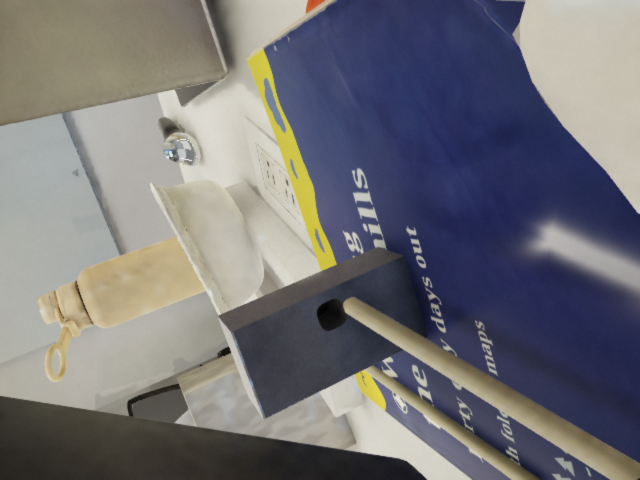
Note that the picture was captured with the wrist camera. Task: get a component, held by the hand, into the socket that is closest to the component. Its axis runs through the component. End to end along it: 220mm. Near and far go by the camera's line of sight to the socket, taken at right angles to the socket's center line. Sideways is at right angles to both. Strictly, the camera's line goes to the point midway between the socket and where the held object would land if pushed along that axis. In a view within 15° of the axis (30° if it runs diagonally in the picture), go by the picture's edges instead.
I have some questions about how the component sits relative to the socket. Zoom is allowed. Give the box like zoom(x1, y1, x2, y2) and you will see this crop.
zoom(300, 260, 400, 360)
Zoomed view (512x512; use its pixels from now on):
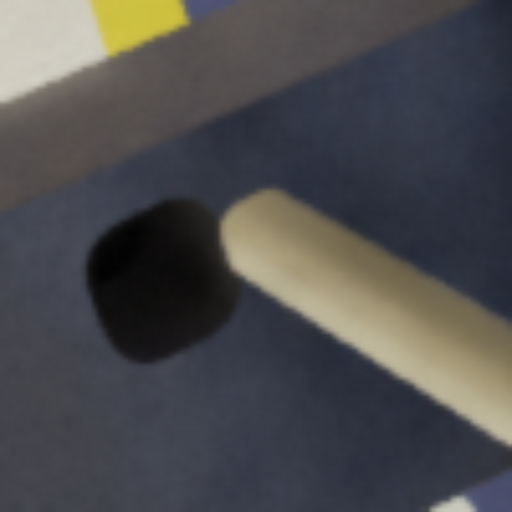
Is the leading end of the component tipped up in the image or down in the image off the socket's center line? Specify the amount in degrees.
up, 1°
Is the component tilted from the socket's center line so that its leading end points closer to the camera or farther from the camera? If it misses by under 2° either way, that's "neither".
closer
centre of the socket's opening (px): (163,280)
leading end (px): (258,231)
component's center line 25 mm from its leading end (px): (471,360)
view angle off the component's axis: 33°
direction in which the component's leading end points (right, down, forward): [-0.43, -0.19, 0.88]
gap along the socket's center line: 8 mm
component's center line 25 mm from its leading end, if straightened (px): (443,332)
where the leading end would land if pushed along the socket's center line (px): (207,203)
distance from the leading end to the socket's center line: 6 mm
